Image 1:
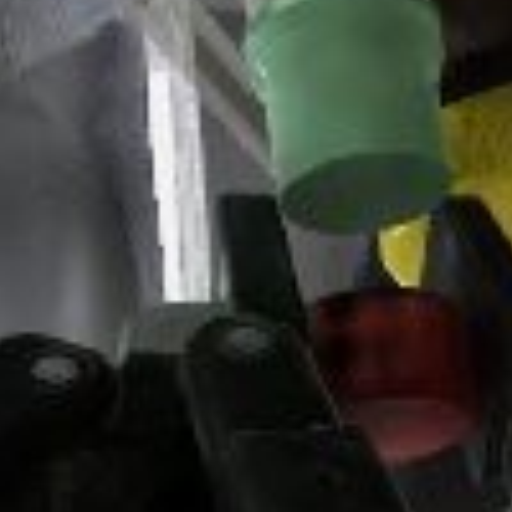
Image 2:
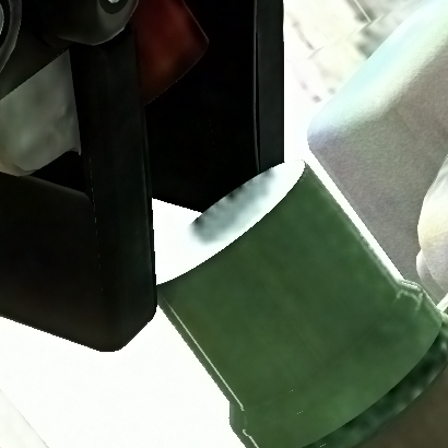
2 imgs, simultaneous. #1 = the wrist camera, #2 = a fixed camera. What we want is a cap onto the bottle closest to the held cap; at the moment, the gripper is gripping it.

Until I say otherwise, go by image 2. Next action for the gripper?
Swing the cap's rear end 4° left, pivoting on its leading end. Move the cap 1.3 mm right and 3.6 mm closer to the camera. Then guide it straight on.

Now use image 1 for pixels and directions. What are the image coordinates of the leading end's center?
x=365, y=332

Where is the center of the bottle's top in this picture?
x=366, y=196

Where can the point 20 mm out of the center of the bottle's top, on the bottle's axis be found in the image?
x=387, y=347

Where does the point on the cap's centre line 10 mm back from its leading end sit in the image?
x=373, y=408

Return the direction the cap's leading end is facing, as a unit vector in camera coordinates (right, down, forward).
[-0.02, -0.76, 0.65]

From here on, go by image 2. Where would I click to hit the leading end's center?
x=117, y=102

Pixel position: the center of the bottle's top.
x=222, y=221

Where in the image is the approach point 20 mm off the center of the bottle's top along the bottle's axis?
x=109, y=71

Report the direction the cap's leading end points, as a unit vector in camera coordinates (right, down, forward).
[0.55, 0.78, 0.29]

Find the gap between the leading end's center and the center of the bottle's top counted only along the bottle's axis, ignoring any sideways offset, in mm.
16.5 mm

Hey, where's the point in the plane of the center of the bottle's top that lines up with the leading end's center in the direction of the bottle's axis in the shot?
x=208, y=224

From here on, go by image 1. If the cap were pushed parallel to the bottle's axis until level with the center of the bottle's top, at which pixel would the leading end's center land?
x=349, y=210
